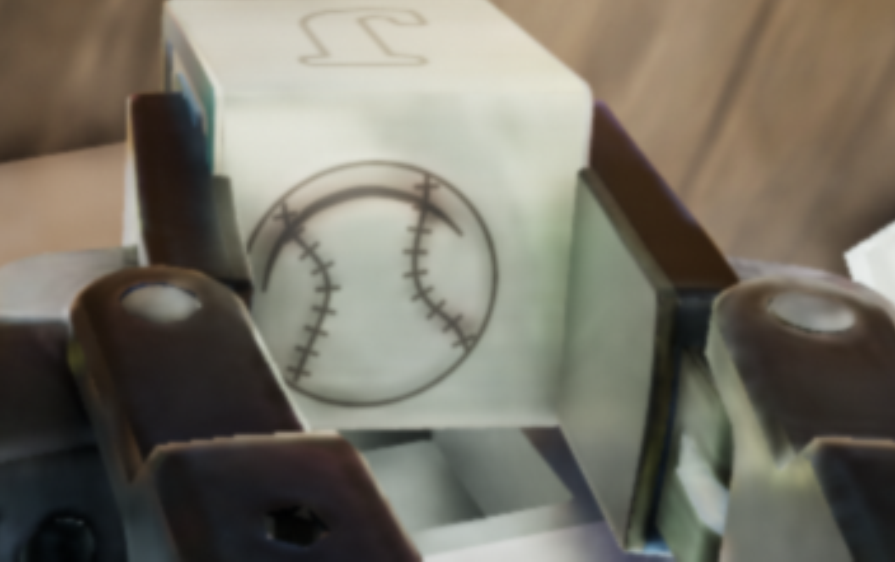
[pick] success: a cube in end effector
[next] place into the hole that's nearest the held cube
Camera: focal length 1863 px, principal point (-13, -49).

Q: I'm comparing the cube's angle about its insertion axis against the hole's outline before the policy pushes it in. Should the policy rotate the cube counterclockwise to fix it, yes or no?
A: Yes.
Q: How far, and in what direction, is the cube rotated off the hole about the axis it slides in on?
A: 6 degrees clockwise
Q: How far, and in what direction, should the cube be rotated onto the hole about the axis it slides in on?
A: 6 degrees counterclockwise
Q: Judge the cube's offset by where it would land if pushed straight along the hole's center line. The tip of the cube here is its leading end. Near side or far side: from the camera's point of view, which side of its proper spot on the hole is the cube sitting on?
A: Far side
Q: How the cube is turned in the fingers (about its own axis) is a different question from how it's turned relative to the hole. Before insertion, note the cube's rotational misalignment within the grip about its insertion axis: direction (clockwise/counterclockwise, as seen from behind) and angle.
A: Counterclockwise, 3°
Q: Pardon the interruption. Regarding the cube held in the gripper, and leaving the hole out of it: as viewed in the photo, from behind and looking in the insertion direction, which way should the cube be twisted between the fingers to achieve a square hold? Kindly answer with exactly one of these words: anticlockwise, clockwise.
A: clockwise
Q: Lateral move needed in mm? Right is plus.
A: -2.7 mm
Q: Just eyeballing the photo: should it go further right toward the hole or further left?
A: It should go further left.
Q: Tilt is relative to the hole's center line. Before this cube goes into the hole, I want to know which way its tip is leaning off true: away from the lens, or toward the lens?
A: Toward the lens
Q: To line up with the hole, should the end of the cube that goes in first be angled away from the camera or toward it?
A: away
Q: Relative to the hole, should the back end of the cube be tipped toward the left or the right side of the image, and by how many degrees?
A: Toward the left side, 6 degrees
